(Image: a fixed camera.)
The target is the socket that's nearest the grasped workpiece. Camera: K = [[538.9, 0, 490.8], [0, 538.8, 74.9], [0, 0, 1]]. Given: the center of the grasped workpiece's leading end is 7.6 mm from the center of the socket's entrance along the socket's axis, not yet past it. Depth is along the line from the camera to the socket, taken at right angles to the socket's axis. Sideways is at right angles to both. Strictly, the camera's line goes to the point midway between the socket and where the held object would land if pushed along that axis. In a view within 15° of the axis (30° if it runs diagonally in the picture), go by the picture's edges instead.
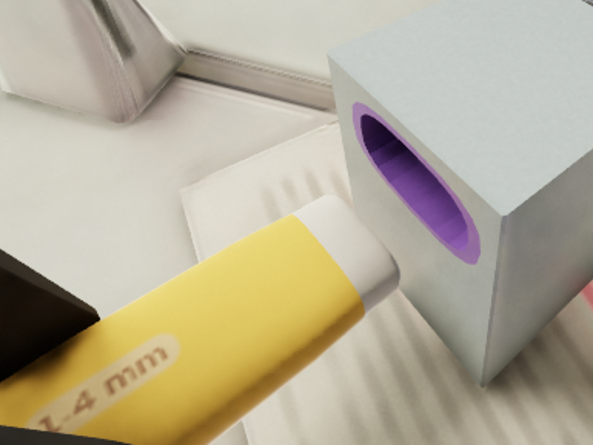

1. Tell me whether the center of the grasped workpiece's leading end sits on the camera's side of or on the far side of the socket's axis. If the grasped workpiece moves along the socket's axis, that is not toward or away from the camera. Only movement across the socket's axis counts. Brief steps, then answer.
Leading end at (365, 236), socket at (410, 179)
Gap along the axis ≈ 7.6 mm
Pushed straight in, it lands at (395, 216)
Its miss has a component of 31.1 px away from the camera
Scale that way ≈ 1.66 px/mm
Offset = 31.1 / 1.66 = 18.7 mm
Answer: far side
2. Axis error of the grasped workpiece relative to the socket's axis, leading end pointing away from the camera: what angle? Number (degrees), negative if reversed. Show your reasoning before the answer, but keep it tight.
If it were straight, the grasped workpiece would be seen about 76° from end-on
It's seen about 72° from end-on
Its back end leans 76 - 72 = 4° towards the camera, so its leading end points away from the camera
Answer: 4
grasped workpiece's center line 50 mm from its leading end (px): (87, 425)
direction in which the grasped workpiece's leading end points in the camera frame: [0.69, -0.38, 0.61]
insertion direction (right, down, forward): [0.73, -0.41, 0.55]
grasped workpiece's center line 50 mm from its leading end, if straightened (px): (91, 421)
